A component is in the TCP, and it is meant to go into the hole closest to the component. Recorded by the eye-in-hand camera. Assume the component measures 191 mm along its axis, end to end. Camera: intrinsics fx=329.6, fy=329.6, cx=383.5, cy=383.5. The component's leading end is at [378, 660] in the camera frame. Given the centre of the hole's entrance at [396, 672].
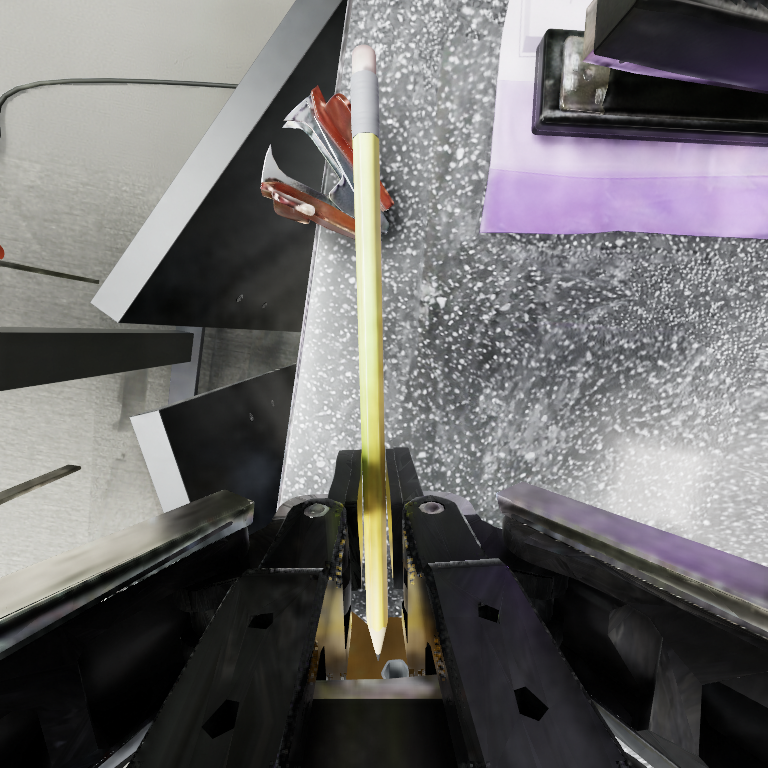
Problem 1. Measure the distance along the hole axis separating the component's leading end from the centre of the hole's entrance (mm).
10 mm

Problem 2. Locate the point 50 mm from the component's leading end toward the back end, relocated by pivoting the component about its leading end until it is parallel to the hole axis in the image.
[372, 531]

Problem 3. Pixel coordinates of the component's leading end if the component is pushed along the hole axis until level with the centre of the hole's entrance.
[379, 683]

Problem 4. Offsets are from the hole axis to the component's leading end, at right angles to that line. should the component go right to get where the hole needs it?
yes

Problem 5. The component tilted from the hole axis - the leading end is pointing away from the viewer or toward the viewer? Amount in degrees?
0°

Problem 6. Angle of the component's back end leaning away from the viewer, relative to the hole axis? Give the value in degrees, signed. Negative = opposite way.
0

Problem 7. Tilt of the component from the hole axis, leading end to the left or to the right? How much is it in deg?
left, 1°

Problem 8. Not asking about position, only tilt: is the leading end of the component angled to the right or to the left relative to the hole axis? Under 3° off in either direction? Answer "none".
none

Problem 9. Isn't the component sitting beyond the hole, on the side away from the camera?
No

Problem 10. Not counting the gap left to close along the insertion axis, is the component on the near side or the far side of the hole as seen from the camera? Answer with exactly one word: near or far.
near
